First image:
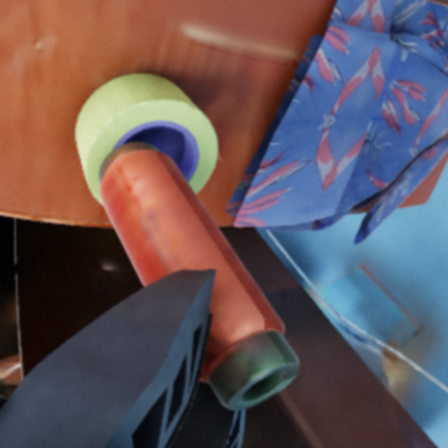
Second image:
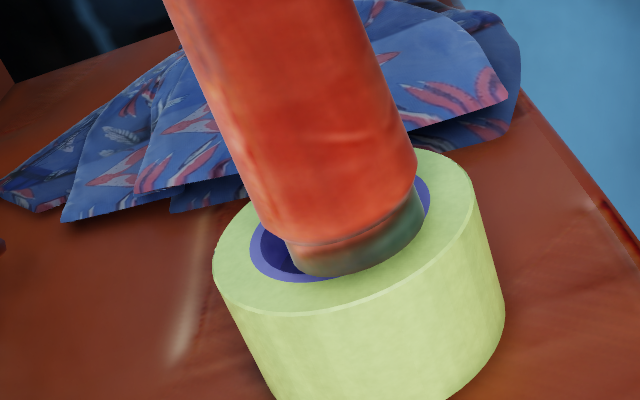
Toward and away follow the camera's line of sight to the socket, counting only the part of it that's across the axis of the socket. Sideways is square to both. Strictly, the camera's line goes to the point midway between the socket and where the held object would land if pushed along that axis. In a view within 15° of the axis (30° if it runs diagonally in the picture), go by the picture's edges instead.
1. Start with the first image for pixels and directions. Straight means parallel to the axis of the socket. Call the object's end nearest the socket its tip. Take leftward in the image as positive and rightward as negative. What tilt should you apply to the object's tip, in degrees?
-4°

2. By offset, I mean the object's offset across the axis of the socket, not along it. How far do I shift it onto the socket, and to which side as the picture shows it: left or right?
11.0 mm to the right
